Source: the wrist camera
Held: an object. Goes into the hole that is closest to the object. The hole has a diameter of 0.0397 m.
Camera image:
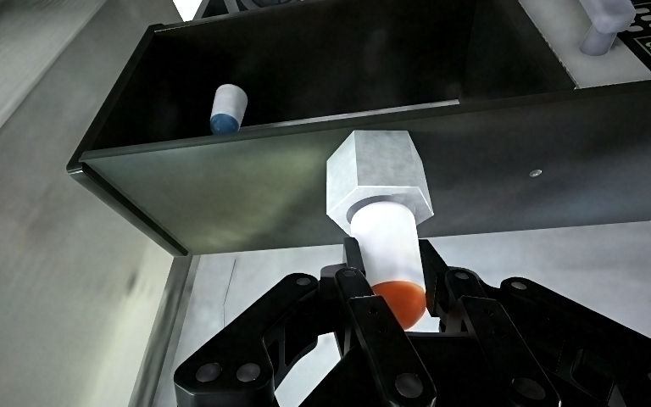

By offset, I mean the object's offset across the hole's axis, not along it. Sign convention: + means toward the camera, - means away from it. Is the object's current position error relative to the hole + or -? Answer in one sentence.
The error is +.

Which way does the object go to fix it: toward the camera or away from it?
Away from the camera, 5 mm.

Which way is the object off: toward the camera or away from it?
Toward the camera, 5 mm.

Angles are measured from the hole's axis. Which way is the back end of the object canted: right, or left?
It's canted right.

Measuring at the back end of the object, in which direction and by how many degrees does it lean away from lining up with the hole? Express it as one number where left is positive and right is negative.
-2°

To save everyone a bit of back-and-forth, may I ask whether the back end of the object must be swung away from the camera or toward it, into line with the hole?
Away

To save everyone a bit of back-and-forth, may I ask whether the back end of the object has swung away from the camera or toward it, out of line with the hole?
Toward
